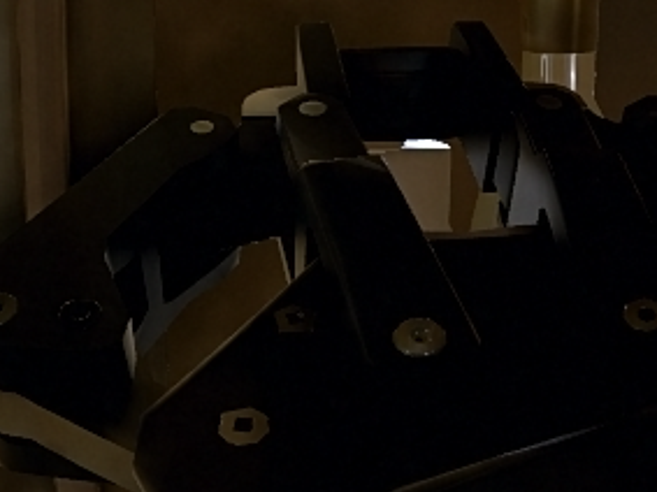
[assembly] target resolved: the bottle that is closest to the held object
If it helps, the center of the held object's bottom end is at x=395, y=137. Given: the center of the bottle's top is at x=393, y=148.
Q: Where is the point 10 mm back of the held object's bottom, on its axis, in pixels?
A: x=394, y=91
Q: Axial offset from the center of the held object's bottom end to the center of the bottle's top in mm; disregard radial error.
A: 2.6 mm
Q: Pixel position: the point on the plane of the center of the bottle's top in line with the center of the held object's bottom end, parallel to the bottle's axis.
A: x=395, y=148
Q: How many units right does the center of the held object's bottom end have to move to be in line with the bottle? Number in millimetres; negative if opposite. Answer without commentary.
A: -0.3
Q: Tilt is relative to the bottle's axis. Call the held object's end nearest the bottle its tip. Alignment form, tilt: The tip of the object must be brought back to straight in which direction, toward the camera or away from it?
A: The tip must be brought back 8° away from the camera.
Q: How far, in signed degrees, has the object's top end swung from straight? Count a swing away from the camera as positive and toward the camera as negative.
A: +8°
